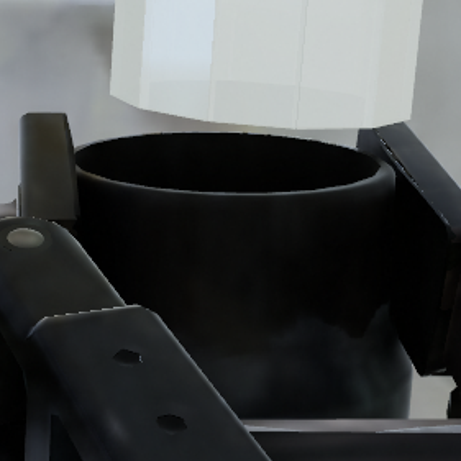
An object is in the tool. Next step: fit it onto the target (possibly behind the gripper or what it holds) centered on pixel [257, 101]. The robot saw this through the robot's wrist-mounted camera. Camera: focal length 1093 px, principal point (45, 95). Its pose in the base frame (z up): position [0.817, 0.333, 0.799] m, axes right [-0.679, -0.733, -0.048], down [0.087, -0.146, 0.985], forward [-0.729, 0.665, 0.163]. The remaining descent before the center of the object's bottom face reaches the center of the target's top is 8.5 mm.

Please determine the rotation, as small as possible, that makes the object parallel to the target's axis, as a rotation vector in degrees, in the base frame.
[-3, 1, 0]
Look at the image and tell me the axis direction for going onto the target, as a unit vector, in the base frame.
[0.00, 0.00, -1.00]
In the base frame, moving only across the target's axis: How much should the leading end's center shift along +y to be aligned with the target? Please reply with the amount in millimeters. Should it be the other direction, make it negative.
-3.3
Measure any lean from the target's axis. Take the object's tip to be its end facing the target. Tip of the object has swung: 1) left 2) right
1
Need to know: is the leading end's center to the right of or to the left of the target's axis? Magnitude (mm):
4.2 mm left
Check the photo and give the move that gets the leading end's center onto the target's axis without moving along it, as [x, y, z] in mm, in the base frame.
[-2.6, -3.3, 0.0]
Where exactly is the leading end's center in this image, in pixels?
(222, 158)
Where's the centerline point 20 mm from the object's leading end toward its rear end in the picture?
(220, 293)
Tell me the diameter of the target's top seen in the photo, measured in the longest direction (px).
296
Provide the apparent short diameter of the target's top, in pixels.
46
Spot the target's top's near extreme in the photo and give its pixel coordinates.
(257, 127)
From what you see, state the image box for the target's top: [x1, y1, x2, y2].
[114, 78, 409, 130]
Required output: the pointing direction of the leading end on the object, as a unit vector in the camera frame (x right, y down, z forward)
[-0.01, -0.99, -0.14]
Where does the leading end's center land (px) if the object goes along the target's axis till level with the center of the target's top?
(227, 99)
